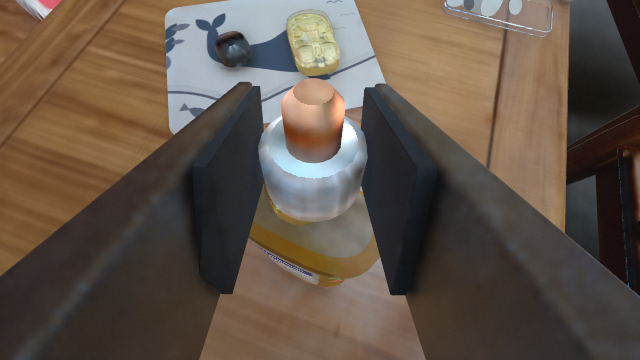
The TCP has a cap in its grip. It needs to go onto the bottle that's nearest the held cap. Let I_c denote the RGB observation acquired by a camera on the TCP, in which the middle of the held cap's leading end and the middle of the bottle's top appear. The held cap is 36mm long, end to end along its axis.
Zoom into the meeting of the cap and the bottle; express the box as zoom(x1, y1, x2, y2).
zoom(190, 80, 430, 320)
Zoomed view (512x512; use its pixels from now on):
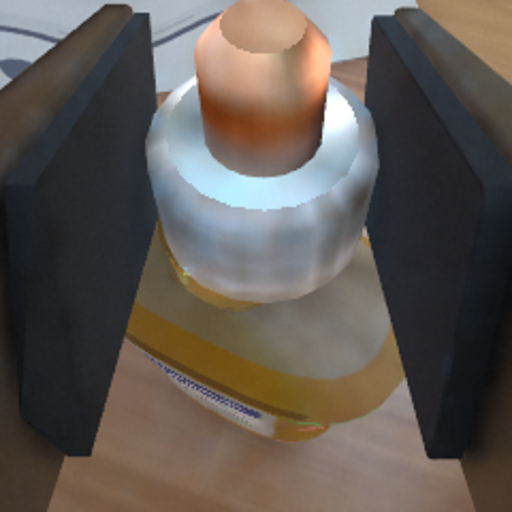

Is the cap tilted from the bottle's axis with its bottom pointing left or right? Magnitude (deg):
1° left

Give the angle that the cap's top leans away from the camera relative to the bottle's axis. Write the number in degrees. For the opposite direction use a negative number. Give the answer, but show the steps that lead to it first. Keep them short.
Bottom at [263, 212]
30 mm back along its center line: [263, 66]
If it were straight, that would be at [262, 111]
The difference has a component of 48.0 px away from the camera
At about 7.6 px/mm, that's 48.0 / 7.6 = 6.3 mm
Its top leans asin(6.3 / 30) = 12° that way, so its bottom points towards the camera
Answer: 12

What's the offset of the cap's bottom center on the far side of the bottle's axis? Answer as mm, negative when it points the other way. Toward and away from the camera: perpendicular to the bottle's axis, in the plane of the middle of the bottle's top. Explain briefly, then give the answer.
Bottom at [263, 212], bottle at [232, 213]
Gap along the axis ≈ 5.9 mm
Pushed straight on, it lands at [263, 225]
Its miss has a component of 14.3 px towards the camera
Scale that way ≈ 5.67 px/mm
Offset = 14.3 / 5.67 = 2.5 mm
Answer: -2.5
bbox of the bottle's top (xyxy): [156, 145, 308, 286]
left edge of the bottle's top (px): [155, 218]
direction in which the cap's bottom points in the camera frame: [-0.02, 0.56, 0.83]
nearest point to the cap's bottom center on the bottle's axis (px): [230, 199]
